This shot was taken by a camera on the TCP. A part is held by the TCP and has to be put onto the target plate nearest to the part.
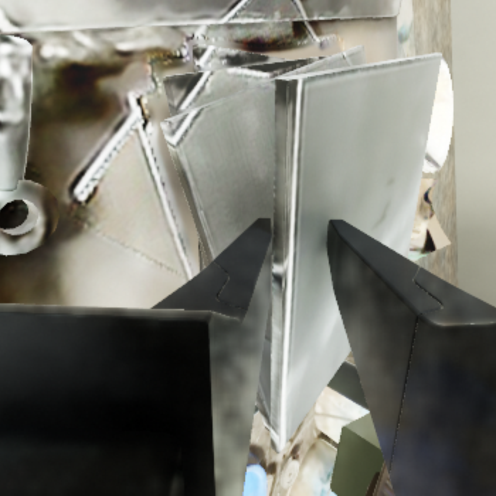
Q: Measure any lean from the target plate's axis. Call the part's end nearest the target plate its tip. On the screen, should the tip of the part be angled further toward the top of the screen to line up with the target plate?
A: No
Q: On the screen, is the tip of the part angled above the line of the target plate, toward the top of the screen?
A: Yes
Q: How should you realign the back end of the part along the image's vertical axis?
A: Tilt it up
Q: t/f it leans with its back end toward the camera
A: false
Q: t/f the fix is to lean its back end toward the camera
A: true
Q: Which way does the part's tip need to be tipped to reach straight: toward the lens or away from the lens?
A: Away from the lens, by 7°.
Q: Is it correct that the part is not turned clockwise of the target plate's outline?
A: No
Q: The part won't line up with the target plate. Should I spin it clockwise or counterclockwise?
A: Spin it 8° counterclockwise.
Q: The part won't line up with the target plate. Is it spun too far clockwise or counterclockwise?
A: It's spun 8° too far clockwise.
